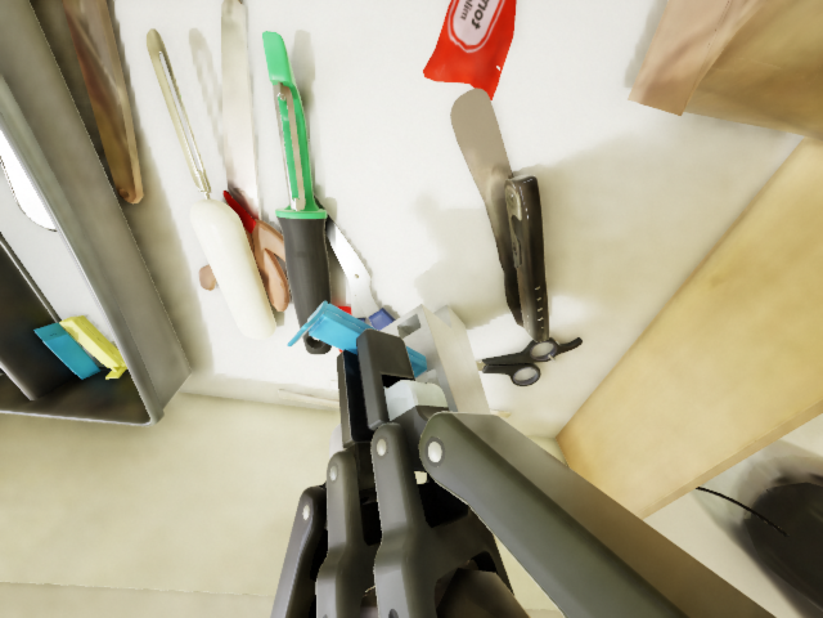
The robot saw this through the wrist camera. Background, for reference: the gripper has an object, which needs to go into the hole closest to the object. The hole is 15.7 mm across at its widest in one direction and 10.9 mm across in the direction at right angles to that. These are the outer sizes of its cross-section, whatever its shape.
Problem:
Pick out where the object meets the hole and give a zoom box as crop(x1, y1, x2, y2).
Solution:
crop(340, 290, 490, 440)
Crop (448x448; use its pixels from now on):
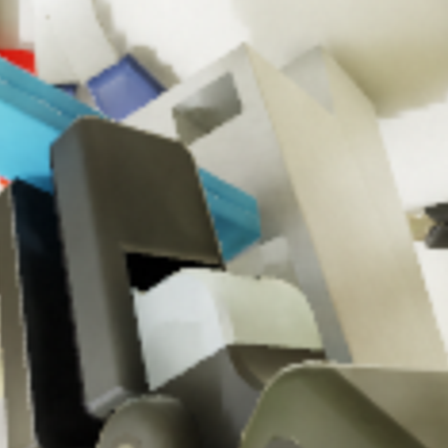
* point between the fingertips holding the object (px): [92, 166]
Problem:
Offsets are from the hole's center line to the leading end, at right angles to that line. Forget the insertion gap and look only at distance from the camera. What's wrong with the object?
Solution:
Too far from the camera.
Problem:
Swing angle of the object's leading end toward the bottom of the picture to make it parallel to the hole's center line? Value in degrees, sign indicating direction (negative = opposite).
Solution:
-1
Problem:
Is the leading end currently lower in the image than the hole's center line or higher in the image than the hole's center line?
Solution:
higher
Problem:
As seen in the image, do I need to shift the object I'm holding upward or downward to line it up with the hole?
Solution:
downward
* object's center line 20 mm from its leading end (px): [141, 190]
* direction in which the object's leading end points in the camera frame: [0.73, 0.48, 0.49]
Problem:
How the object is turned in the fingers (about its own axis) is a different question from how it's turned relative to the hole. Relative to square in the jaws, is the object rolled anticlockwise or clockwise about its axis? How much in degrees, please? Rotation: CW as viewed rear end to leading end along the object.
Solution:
0 deg
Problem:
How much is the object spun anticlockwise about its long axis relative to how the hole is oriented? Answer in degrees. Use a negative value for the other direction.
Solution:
-1
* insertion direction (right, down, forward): [0.57, 0.44, 0.70]
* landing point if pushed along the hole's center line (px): [249, 243]
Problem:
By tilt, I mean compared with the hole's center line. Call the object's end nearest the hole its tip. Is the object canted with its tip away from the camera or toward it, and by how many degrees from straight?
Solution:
Tip toward the camera, 15°
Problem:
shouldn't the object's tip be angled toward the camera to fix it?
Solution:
no
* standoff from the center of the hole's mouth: 4.8 mm
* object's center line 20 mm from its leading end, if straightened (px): [160, 200]
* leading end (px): [233, 236]
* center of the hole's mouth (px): [254, 283]
